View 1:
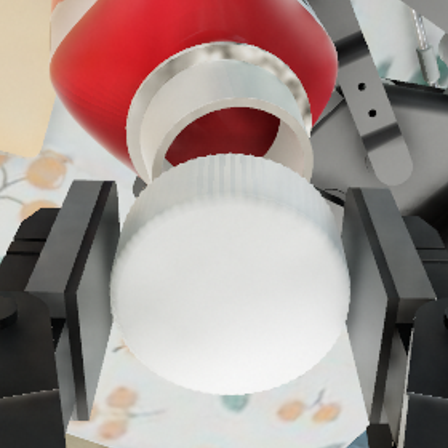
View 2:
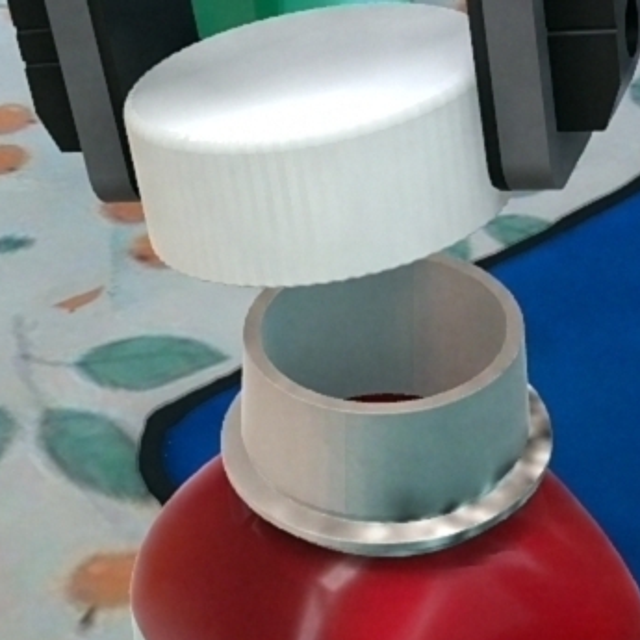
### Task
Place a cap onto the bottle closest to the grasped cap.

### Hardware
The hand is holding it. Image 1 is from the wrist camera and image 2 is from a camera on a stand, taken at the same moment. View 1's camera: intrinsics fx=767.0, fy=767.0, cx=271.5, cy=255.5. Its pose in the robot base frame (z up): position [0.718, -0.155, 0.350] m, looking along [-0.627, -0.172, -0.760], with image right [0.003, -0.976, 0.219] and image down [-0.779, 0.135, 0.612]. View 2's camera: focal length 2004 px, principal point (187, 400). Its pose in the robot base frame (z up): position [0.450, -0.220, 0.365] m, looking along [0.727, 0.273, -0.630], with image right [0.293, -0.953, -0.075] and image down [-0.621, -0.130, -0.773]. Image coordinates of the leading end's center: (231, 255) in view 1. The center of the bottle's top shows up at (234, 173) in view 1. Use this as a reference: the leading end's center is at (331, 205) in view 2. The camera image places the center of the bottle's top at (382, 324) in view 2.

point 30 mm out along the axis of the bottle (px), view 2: (378, 103)
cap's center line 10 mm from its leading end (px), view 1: (230, 284)

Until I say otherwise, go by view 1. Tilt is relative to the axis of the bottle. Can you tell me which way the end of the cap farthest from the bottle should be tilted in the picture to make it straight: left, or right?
Right

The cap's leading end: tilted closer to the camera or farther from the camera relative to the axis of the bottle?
farther

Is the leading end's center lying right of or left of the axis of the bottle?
left

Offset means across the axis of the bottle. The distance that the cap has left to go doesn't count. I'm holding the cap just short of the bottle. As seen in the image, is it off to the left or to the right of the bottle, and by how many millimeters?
To the left, 5.3 mm
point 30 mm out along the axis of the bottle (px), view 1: (266, 266)
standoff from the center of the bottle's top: 19.5 mm
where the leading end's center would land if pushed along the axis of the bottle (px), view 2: (336, 345)
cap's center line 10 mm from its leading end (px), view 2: (316, 121)
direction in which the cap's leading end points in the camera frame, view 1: [-0.04, -0.51, 0.86]

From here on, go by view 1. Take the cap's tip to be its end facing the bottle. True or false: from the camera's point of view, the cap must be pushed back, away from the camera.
False
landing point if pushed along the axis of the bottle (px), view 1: (214, 196)

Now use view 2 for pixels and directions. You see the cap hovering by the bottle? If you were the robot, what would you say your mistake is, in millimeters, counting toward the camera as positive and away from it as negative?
+3.8 mm

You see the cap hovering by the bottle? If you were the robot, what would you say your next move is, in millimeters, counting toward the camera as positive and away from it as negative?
-3.8 mm
